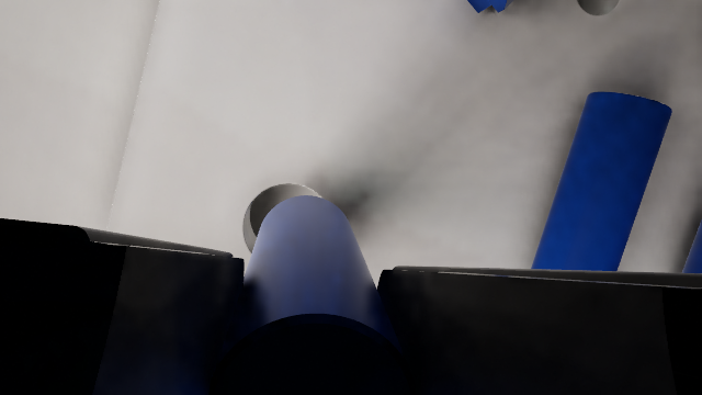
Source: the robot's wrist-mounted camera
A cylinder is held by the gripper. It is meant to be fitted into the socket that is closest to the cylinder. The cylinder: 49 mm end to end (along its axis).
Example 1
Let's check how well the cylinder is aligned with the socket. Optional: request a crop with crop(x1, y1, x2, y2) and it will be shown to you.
crop(160, 65, 490, 395)
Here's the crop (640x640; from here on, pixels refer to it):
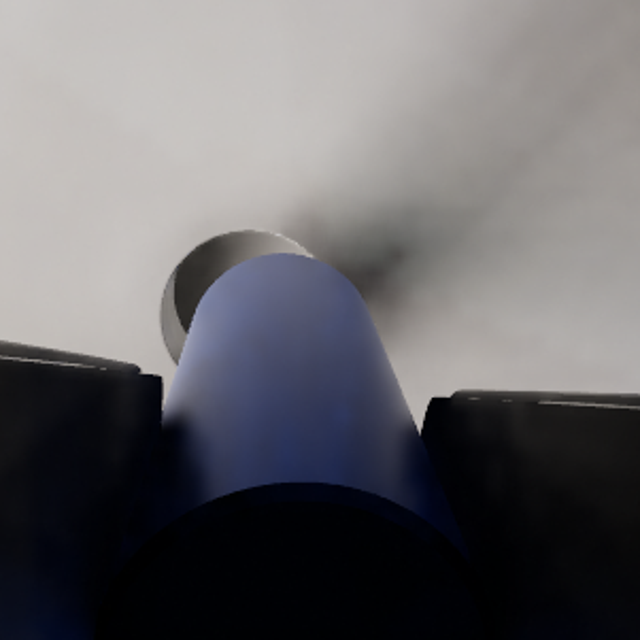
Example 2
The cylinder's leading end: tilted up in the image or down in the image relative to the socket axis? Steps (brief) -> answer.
Leading end at [282, 342]
30 mm back along its center line: [288, 482]
If it were straight, that would be at [292, 462]
The difference has a component of 19.7 px down in the image
At about 17.01 px/mm, that's 19.7 / 17.01 = 1.2 mm
Its tail end leans asin(1.2 / 30) = 2° that way, so its leading end points up in the image
=> Up
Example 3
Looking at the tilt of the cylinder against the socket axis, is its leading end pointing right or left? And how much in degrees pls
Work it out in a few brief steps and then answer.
Leading end at [282, 342]
30 mm back along its center line: [288, 482]
If it were straight, that would be at [292, 462]
The difference has a component of 4.3 px left
At about 17.79 px/mm, that's 4.3 / 17.79 = 0.2 mm
Its tail end leans asin(0.2 / 30) = 0° that way
=> 0°
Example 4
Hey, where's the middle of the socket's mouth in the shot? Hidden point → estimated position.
[249, 316]
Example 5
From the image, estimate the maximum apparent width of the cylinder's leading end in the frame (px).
184
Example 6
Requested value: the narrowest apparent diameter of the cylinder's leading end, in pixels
176
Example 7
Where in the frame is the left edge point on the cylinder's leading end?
[189, 344]
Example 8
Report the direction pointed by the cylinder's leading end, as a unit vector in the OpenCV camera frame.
[-0.10, -0.18, 0.98]
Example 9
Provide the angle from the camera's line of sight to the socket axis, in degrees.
12
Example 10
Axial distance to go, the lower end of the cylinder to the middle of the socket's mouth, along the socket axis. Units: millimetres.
Hard to tell from nearly end-on: roughly 7 to 18 mm. A look from the side would settle it.
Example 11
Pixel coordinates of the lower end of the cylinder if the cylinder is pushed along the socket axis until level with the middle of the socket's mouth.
[280, 316]
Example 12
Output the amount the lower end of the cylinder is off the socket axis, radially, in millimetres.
3.0
